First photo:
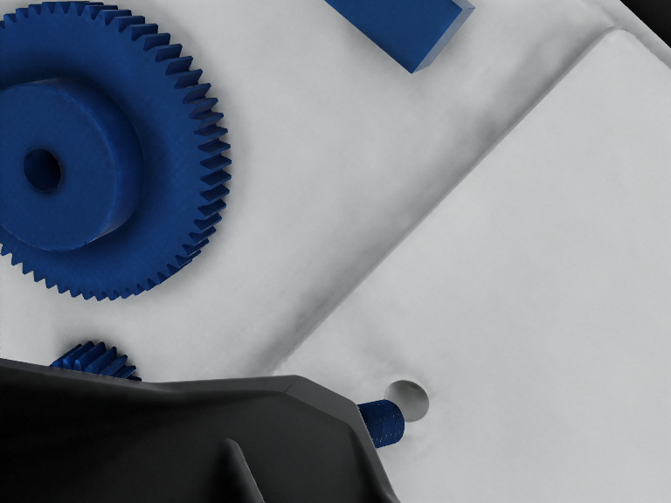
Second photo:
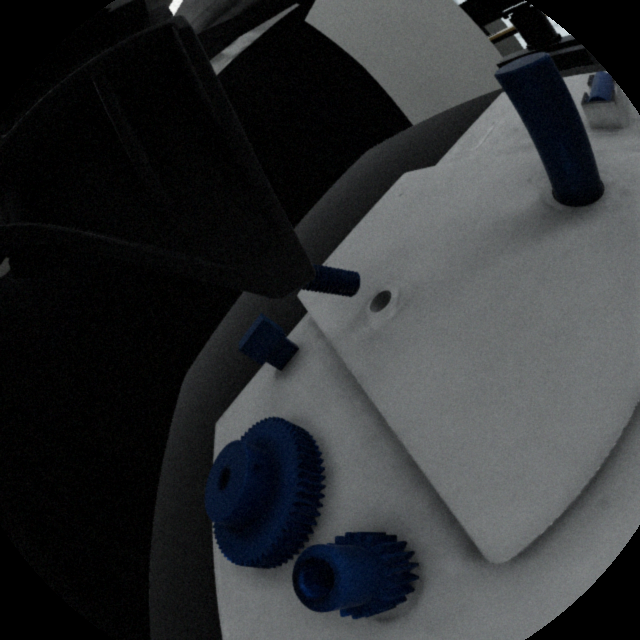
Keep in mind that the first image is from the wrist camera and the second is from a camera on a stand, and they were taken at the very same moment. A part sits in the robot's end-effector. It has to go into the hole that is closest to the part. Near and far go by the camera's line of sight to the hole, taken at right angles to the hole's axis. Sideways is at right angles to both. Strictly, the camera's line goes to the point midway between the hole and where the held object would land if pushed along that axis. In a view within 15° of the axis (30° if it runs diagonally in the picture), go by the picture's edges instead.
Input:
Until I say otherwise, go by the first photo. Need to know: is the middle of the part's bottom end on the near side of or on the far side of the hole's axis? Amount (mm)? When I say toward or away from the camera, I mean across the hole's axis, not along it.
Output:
Near side, 1.1 mm
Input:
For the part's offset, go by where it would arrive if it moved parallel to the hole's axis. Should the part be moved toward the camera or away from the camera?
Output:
away from the camera
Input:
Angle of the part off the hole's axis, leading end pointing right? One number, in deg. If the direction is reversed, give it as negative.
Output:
29
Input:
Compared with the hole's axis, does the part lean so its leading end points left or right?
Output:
Right
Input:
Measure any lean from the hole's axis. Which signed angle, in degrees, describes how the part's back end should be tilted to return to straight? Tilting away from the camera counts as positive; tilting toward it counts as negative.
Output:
+7°
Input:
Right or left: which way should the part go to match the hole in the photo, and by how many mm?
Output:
Right, 1.7 mm
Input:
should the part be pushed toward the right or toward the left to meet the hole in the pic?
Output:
toward the right
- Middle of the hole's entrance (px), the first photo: (405, 401)
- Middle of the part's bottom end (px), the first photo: (386, 421)
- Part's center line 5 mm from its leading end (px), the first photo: (369, 425)
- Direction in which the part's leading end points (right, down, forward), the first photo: [0.66, 0.02, 0.75]
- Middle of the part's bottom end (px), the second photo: (353, 284)
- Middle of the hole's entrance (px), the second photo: (380, 301)
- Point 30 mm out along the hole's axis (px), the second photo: (314, 239)
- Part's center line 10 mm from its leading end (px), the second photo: (324, 279)
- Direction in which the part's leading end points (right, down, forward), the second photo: [0.92, 0.09, 0.39]
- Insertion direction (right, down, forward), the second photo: [0.72, 0.56, 0.42]
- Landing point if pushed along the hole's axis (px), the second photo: (375, 305)
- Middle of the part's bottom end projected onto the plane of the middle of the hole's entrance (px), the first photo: (400, 393)
